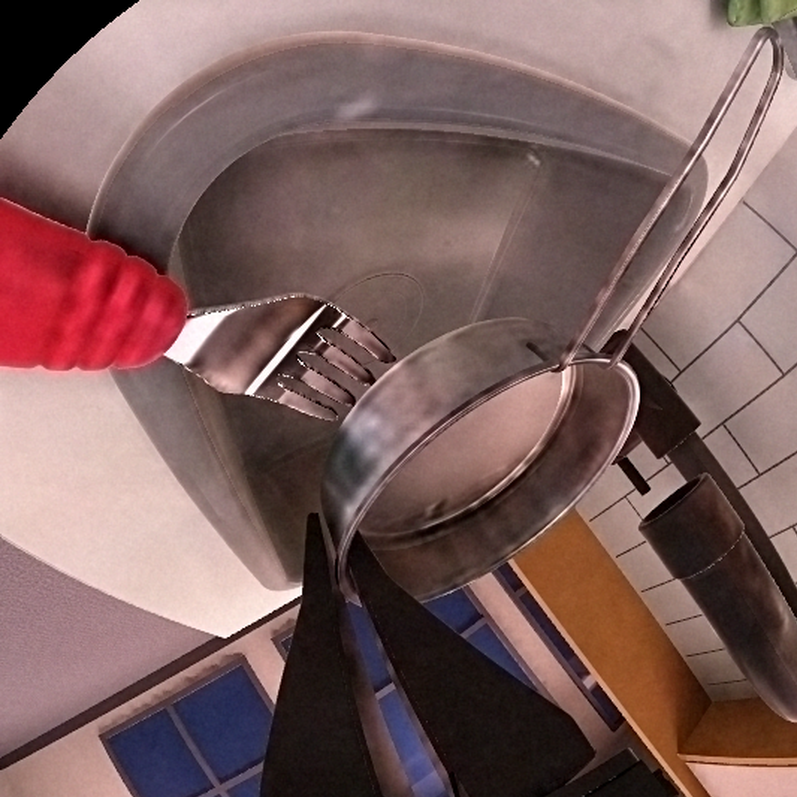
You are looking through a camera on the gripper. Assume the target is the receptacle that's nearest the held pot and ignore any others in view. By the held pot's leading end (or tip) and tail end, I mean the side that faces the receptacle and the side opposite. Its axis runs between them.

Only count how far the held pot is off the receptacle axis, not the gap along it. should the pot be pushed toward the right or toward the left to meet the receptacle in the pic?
toward the right
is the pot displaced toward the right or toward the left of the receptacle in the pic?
toward the left
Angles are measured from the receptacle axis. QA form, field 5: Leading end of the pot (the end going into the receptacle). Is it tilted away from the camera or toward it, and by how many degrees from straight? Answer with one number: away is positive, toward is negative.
14°
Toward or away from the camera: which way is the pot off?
Toward the camera
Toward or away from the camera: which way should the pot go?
Away from the camera
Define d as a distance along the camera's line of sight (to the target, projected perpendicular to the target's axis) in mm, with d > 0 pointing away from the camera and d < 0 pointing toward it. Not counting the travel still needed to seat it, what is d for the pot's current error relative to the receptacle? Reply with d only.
-28.0
